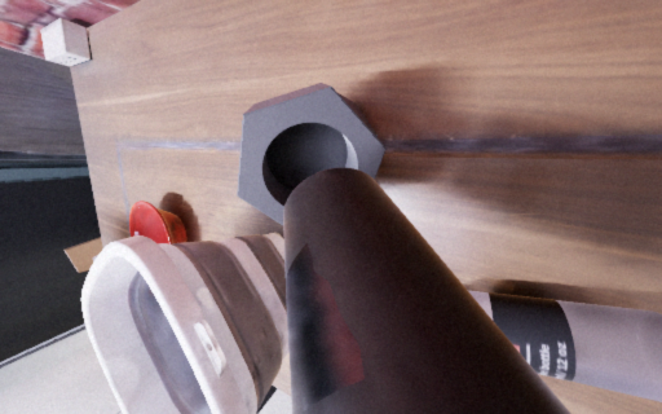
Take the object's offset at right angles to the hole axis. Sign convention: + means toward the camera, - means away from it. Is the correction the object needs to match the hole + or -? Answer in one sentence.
The correction is +.

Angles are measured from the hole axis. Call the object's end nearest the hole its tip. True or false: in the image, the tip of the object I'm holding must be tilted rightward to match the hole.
True

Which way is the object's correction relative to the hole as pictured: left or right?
Left

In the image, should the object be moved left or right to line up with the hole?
Left

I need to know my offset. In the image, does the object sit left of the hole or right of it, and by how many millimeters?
Right of it, 8.1 mm

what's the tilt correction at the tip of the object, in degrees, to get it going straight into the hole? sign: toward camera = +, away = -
-10.4°

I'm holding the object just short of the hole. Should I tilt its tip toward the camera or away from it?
Away from the camera.

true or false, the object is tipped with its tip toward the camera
true
